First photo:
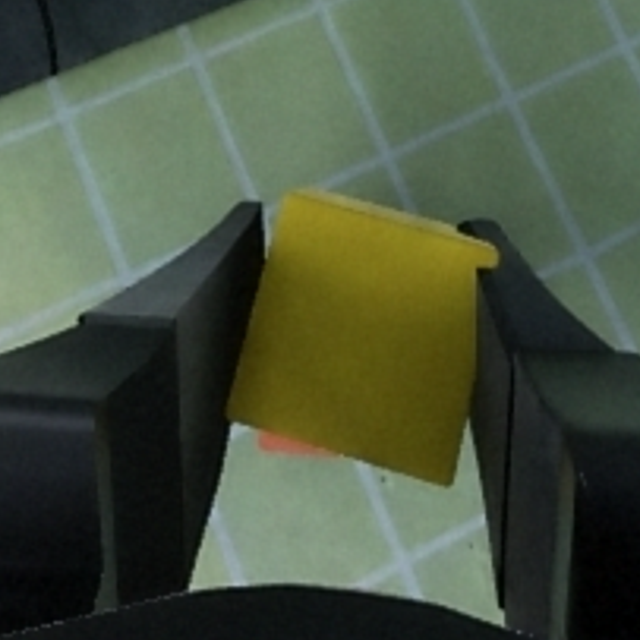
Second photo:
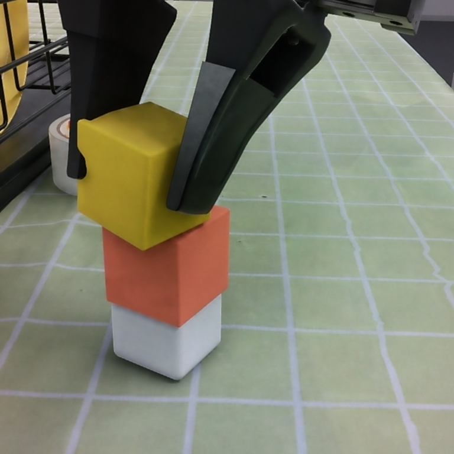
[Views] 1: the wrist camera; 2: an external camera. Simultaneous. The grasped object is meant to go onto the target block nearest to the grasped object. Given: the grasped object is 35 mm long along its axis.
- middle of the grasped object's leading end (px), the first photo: [369, 296]
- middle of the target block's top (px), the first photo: [357, 360]
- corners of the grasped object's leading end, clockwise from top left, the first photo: [306, 185], [476, 231], [437, 415], [260, 362]
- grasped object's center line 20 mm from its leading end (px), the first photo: [366, 315]
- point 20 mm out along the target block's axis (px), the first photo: [366, 393]
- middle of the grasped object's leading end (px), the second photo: [144, 216]
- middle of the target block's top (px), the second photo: [167, 213]
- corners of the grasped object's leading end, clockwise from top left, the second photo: [76, 212], [145, 185], [211, 220], [143, 252]
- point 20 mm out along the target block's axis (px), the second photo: [166, 162]
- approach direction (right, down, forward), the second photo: [-0.02, 0.90, 0.43]
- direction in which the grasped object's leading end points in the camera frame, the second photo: [-0.11, 0.86, 0.50]
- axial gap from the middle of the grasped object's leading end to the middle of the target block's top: 3 mm
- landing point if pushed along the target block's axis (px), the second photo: [144, 224]
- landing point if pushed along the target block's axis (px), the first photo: [368, 293]
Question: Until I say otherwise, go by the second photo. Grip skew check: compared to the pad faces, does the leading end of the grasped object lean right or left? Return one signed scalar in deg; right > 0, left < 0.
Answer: 0
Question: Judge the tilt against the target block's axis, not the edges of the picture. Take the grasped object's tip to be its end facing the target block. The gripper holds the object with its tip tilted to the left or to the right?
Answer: The tip is tilted to the left.
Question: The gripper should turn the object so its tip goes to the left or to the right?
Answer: So the tip goes to the right.
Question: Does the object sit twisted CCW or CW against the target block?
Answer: It sits twisted 9° CW.
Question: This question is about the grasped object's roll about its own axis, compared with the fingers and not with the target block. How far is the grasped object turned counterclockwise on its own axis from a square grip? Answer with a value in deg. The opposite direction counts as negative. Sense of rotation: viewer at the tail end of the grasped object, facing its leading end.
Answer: -12
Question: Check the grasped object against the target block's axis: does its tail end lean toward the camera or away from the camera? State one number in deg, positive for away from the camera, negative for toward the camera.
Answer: -5
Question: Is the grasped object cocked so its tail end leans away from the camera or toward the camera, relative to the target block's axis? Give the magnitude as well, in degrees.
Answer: 5° toward
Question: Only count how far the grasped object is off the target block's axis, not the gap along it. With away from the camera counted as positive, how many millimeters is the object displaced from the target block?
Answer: -9 mm
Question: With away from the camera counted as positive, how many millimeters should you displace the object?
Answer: 9 mm
